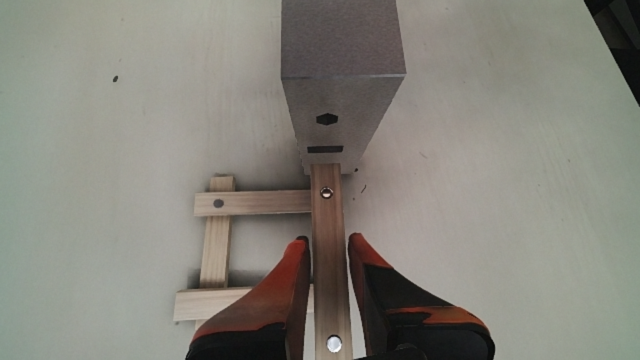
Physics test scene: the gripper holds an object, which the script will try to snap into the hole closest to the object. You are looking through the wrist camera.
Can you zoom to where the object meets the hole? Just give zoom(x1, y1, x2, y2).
zoom(260, 110, 420, 270)
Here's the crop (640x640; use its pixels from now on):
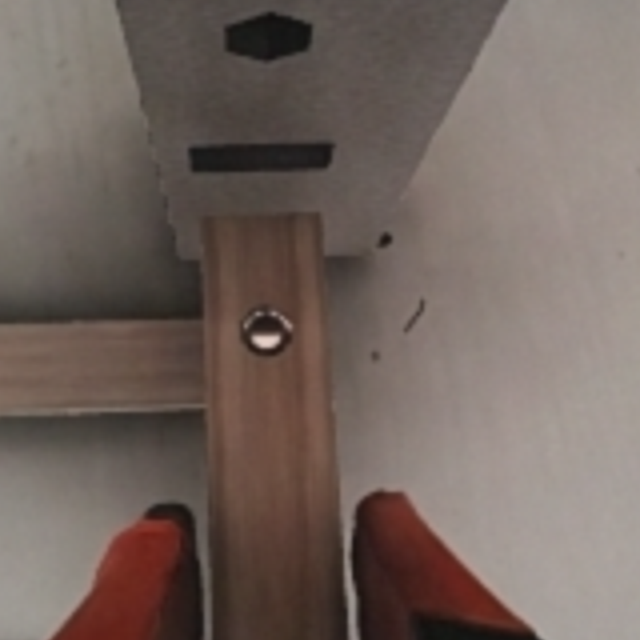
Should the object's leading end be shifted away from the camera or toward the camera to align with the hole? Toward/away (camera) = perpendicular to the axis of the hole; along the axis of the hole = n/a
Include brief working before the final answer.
Leading end at [260, 221], hole at [261, 158]
Gap along the axis ≈ 9.1 mm
Pushed straight in, it lands at [258, 166]
Its miss has a component of 7.9 px away from the camera
Scale that way ≈ 2.41 px/mm
Offset = 7.9 / 2.41 = 3.3 mm
Answer: toward
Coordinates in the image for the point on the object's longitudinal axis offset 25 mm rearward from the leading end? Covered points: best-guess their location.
[268, 383]
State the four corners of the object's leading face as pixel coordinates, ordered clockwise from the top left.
[200, 215], [321, 211], [317, 227], [202, 231]
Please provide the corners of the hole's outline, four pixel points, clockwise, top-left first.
[187, 146], [336, 141], [328, 169], [191, 173]
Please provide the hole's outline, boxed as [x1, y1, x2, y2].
[187, 141, 336, 173]
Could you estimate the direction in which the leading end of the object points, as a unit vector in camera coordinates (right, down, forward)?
[-0.04, -0.96, 0.27]
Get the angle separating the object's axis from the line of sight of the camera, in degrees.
71
